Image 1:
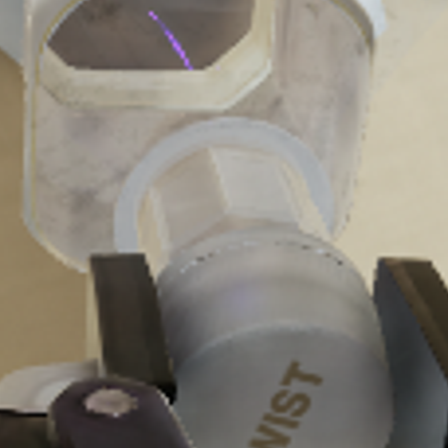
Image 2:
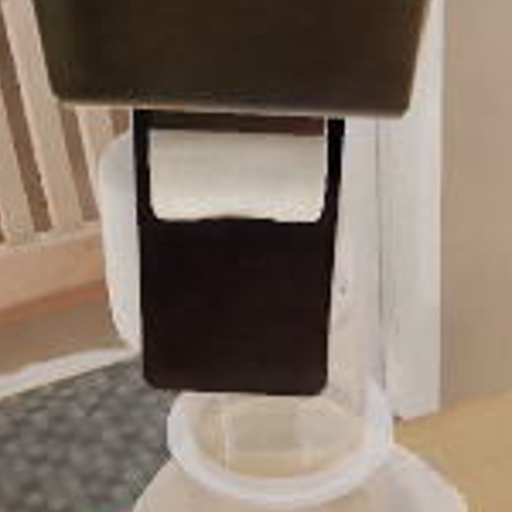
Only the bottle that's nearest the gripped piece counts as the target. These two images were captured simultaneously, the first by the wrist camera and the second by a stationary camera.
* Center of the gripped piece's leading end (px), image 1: [254, 330]
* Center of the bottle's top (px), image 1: [244, 292]
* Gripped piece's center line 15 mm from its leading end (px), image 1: [270, 396]
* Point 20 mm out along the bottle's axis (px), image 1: [269, 377]
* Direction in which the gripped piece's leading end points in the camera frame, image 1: [0.03, -0.44, 0.90]
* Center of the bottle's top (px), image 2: [269, 302]
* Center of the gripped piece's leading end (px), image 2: [232, 296]
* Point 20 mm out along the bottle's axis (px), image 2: [257, 169]
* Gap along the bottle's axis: 2 mm
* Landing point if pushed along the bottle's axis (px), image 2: [234, 310]
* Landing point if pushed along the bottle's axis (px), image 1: [252, 322]
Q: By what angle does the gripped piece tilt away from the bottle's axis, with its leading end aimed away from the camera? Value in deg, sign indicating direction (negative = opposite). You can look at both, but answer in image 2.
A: -1
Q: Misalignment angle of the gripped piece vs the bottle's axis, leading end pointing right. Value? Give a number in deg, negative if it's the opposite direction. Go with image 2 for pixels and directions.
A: 1
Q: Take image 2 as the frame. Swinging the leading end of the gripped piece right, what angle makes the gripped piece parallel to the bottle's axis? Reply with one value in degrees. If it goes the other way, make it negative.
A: -1
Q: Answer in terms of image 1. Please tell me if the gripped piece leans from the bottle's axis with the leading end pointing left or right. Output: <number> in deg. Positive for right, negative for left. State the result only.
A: 1
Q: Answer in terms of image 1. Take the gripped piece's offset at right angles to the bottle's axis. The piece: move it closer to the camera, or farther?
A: Closer
